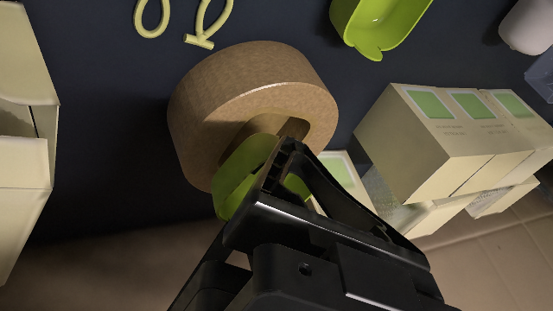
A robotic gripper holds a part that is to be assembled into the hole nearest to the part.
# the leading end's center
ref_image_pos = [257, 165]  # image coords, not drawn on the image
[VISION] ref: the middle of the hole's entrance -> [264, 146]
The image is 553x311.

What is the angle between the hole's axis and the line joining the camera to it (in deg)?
56
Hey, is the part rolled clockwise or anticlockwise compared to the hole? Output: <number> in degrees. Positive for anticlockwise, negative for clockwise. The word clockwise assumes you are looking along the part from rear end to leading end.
-10
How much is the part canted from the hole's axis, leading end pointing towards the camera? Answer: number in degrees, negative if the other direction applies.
-10
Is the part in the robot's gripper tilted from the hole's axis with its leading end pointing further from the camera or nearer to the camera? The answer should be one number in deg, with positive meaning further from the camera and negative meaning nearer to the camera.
10
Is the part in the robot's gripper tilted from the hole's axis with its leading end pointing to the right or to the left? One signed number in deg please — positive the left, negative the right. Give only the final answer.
-1
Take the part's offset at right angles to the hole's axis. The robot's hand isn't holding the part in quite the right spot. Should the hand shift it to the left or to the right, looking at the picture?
It should shift it to the right.
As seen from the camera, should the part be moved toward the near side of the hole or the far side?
far
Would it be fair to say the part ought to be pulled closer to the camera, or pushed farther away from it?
pushed
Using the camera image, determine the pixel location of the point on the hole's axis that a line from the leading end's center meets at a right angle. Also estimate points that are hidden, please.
[273, 165]
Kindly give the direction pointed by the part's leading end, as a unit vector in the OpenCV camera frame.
[-0.33, -0.67, 0.66]
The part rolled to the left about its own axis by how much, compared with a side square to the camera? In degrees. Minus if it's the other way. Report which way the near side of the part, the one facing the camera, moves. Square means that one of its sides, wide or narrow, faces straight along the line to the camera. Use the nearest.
34
